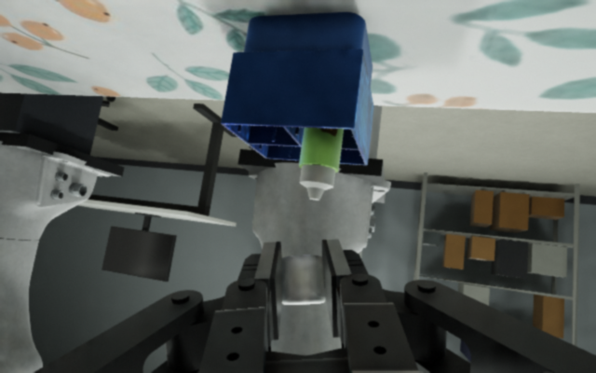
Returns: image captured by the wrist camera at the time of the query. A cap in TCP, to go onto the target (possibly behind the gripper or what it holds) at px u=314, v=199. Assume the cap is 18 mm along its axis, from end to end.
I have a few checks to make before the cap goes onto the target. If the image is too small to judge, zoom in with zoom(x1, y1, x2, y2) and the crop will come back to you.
zoom(200, 160, 390, 350)
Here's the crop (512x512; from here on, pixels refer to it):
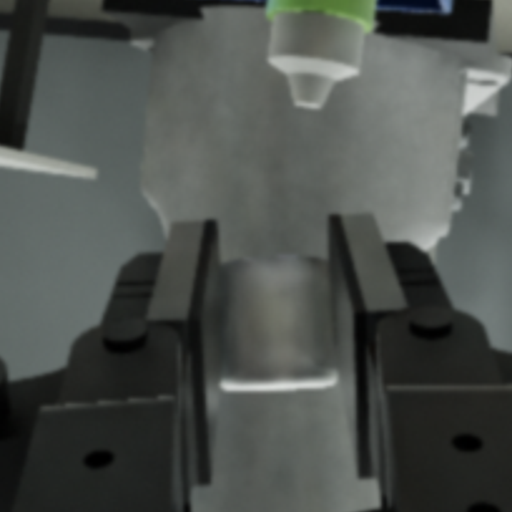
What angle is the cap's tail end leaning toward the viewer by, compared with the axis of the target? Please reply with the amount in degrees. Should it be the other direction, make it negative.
+10
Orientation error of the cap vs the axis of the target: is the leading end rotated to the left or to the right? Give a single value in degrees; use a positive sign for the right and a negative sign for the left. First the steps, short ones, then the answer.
Leading end at (273, 264)
10 mm back along its center line: (276, 330)
If it were straight, that would be at (265, 330)
The difference has a component of 11.3 px to the right
At about 6.48 px/mm, that's 11.3 / 6.48 = 1.7 mm
Its tail end leans asin(1.7 / 10) = 10° that way, so its leading end points to the left
=> -10
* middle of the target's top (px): (307, 105)
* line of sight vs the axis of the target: 82°
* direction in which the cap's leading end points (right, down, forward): [-0.04, -0.94, 0.33]
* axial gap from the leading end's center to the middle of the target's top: 26.0 mm
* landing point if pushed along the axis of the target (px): (295, 101)
